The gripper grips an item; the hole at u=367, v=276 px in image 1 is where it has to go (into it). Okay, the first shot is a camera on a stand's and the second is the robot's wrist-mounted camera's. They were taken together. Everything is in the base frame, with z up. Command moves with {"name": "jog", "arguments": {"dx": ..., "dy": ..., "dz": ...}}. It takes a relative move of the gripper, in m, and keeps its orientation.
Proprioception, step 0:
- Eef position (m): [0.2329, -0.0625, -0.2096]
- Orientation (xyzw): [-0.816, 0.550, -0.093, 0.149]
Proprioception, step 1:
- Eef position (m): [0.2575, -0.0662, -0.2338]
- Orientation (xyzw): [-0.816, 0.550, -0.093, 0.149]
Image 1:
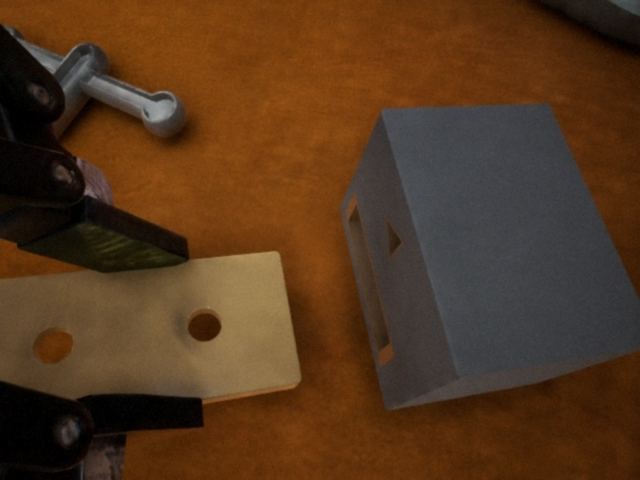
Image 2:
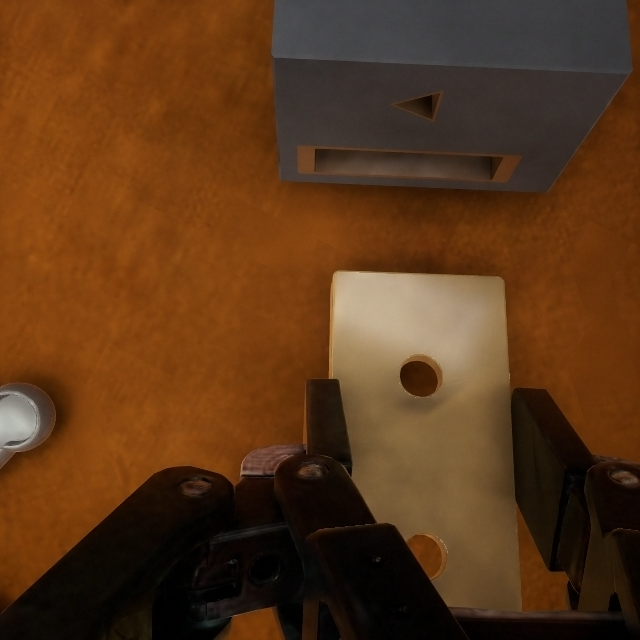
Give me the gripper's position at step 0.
[0.2329, -0.0625, -0.2096]
